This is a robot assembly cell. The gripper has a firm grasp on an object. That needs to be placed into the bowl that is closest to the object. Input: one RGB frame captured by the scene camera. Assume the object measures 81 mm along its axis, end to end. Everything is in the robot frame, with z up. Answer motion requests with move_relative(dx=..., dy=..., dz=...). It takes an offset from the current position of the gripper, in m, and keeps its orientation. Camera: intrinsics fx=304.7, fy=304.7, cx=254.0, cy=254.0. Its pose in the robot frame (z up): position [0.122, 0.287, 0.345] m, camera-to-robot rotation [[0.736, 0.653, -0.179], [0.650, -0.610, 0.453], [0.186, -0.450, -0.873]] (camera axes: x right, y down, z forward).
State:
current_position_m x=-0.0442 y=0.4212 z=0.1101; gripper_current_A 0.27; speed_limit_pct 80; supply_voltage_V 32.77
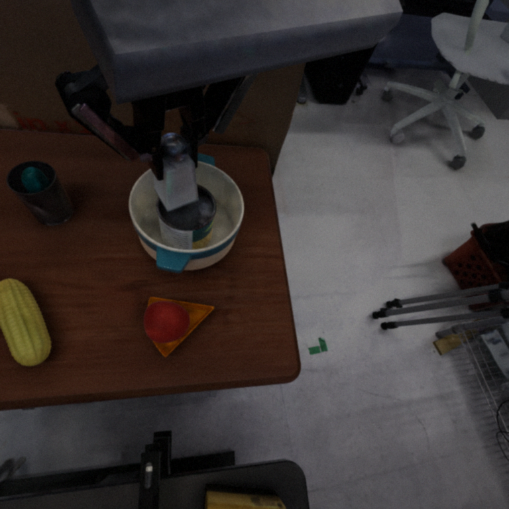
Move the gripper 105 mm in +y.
move_relative(dx=0.0000, dy=0.1050, dz=0.0000)
